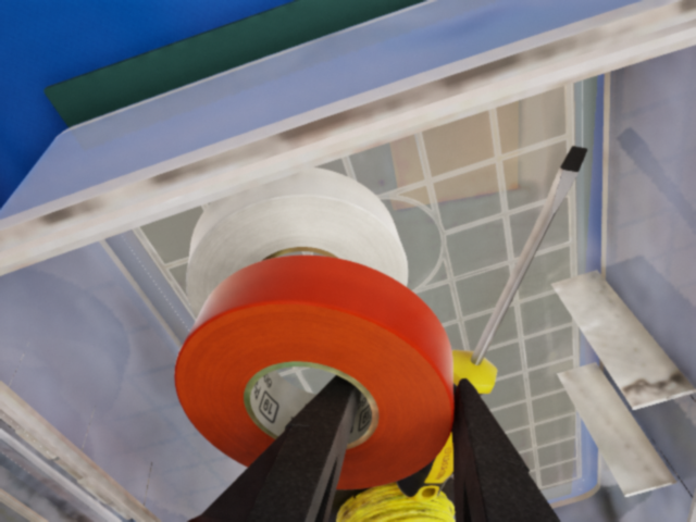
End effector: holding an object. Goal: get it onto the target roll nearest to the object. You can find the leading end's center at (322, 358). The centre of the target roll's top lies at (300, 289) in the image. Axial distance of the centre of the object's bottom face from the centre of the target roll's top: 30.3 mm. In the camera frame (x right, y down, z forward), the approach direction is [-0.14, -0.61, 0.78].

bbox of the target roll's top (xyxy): [184, 194, 409, 364]
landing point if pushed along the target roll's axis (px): (313, 290)

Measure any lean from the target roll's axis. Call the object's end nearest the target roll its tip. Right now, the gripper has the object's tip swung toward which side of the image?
Right

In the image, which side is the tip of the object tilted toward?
Right
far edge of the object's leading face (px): (329, 437)
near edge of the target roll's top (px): (287, 194)
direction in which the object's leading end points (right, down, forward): [0.14, -0.58, 0.80]
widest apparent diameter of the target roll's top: 224 px
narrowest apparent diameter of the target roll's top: 170 px

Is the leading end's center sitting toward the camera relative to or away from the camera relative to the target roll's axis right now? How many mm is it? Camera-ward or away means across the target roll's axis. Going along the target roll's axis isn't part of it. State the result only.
away, 1 mm

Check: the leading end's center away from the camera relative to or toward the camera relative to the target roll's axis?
away
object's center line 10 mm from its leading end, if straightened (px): (326, 385)

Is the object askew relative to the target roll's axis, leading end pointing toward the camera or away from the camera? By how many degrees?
away, 3°

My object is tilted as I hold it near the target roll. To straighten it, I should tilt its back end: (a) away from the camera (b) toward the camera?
a
